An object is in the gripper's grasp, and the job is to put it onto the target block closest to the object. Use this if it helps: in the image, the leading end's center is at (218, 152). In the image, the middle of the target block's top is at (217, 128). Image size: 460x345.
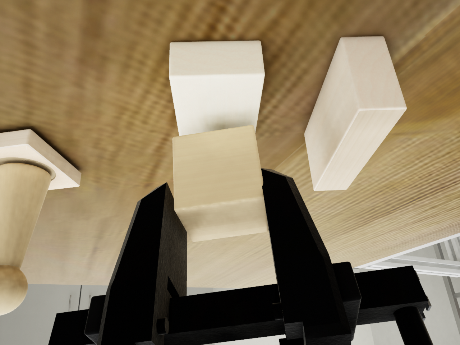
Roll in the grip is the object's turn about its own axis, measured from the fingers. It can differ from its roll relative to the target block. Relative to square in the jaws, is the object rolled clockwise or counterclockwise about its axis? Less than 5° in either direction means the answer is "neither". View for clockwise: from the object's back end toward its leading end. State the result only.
neither
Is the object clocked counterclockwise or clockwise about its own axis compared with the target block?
counterclockwise
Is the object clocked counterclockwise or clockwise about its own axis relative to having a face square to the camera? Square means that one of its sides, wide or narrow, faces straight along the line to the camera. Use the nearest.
counterclockwise
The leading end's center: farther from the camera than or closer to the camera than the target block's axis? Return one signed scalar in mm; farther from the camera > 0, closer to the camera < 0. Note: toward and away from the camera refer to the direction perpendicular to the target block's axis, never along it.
0.0
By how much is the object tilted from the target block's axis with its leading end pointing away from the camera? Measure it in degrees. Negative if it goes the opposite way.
+5
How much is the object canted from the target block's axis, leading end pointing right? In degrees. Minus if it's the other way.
-3
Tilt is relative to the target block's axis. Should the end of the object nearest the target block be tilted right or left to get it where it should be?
right
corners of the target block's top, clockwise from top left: (168, 76), (265, 74), (250, 164), (183, 166)
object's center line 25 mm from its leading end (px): (224, 214)
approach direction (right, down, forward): [-0.05, -0.89, 0.44]
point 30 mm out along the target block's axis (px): (220, 202)
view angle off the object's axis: 56°
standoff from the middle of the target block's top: 10.4 mm
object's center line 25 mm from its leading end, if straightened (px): (221, 216)
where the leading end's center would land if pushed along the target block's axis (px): (217, 128)
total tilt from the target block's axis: 5°
